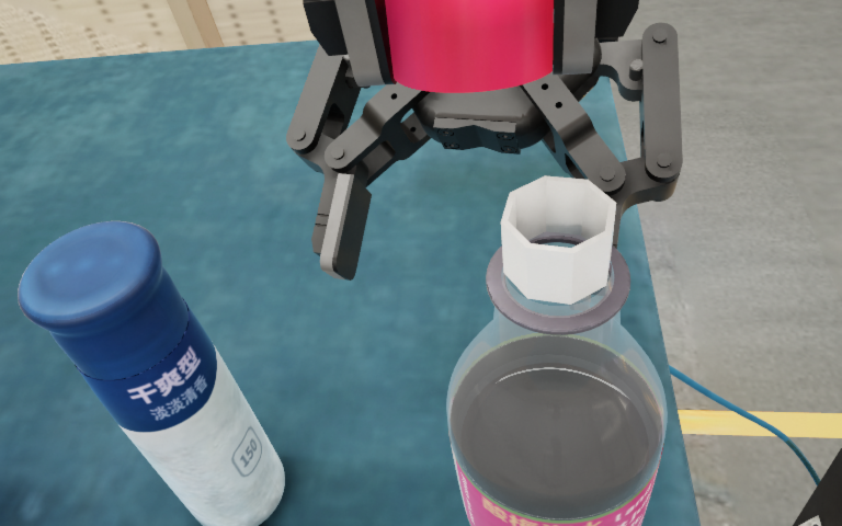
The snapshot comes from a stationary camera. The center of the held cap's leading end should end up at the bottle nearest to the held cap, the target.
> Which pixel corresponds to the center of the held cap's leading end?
(473, 67)
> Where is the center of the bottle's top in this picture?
(558, 212)
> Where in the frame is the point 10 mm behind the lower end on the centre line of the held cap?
(470, 10)
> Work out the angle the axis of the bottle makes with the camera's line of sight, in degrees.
47
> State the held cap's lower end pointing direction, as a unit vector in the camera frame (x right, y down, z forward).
[0.09, 0.85, 0.51]
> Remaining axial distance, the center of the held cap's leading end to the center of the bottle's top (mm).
33.2 mm
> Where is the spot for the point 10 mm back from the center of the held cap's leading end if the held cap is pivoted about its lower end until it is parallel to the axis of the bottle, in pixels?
(469, 16)
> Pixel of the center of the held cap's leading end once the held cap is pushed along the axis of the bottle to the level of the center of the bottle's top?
(484, 202)
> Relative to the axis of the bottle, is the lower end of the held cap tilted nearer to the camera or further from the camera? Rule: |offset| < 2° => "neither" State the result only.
Nearer
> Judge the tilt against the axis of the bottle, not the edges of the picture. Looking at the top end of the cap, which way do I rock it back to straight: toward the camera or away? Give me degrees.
Toward the camera, 15°
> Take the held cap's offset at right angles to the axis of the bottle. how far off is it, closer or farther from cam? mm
farther, 4.2 mm
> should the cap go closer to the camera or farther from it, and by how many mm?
closer to the camera, 4.2 mm
